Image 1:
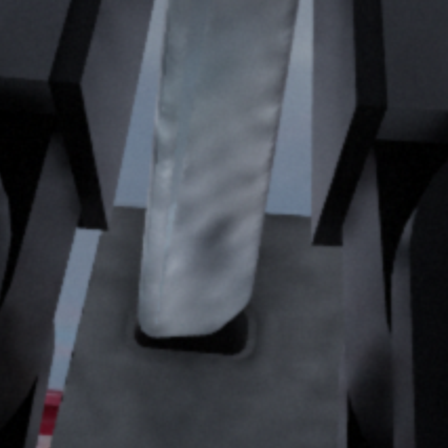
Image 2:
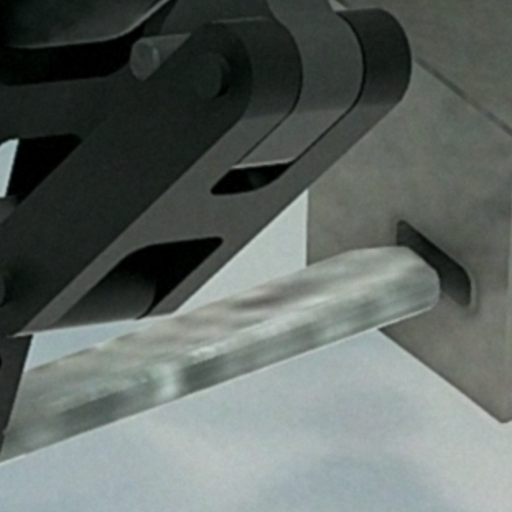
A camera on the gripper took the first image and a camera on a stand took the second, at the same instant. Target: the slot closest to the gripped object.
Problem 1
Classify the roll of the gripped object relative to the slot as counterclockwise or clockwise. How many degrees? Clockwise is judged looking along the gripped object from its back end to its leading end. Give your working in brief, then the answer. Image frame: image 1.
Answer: Across its leading end, its midline runs from [167, 325] to [222, 314]
Matched to the slot, that would run from [167, 317] to [223, 322]
So it's rolled about 15° counterclockwise
So: 15° counterclockwise
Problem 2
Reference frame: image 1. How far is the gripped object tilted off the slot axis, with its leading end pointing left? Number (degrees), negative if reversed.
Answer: 0
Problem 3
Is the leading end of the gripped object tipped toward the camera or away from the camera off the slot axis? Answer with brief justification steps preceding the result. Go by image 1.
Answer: If it were straight, the gripped object would be seen about 30° from end-on
It's seen about 26° from end-on
Its back end leans 30 - 26 = 4° toward the camera, so its leading end points away from the camera
So: Away
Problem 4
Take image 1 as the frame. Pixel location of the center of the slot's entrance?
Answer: [191, 326]
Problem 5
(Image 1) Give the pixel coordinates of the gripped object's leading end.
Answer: [195, 319]
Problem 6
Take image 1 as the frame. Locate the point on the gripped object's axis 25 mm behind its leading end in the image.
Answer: [206, 217]
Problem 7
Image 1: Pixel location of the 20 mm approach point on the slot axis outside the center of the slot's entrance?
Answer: [202, 237]
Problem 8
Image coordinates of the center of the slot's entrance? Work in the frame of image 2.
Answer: [433, 263]
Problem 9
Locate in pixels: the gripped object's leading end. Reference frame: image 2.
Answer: [422, 266]
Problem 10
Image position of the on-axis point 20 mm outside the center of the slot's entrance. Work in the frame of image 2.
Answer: [313, 315]
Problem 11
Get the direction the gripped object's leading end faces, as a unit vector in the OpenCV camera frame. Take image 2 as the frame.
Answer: [0.78, -0.31, 0.54]
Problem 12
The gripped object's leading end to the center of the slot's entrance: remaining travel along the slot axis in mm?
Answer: 1.6 mm
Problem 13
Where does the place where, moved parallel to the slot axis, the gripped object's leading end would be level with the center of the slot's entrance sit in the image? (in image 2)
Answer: [431, 262]
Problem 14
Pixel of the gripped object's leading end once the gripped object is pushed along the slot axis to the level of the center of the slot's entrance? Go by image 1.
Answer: [194, 326]
